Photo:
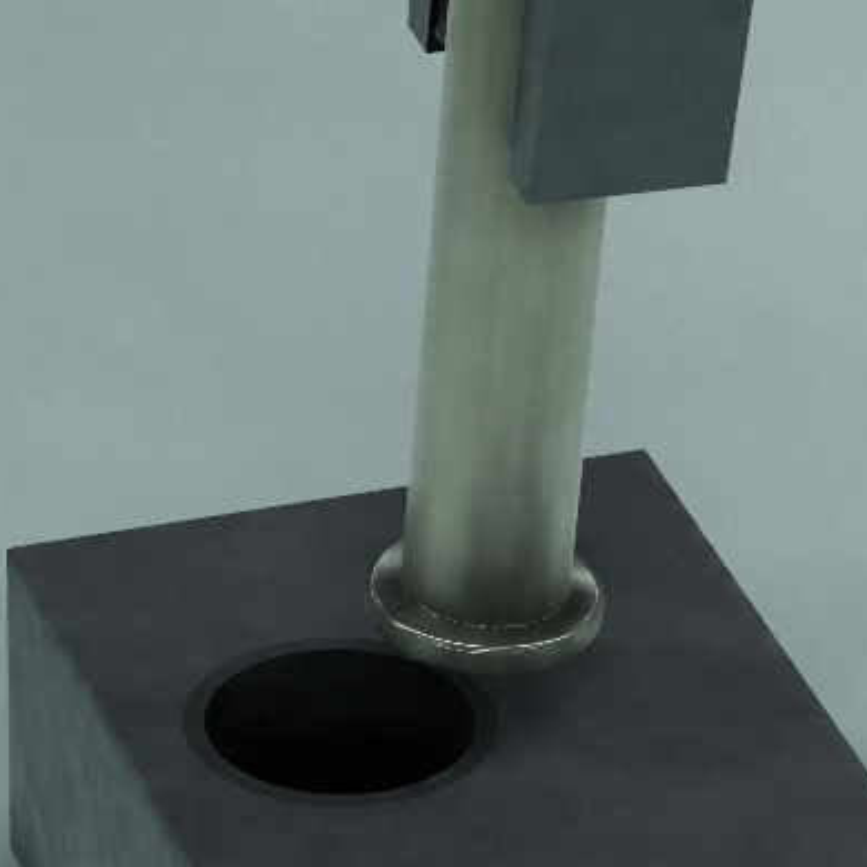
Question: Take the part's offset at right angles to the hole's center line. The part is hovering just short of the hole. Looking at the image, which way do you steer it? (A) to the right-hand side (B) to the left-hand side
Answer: B
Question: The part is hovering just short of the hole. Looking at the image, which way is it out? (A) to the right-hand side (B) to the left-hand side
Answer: A
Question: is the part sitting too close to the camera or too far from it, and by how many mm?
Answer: too far from the camera, 3.4 mm
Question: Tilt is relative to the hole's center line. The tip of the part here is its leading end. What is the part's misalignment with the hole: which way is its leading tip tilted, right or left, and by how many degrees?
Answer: Left, 3 degrees
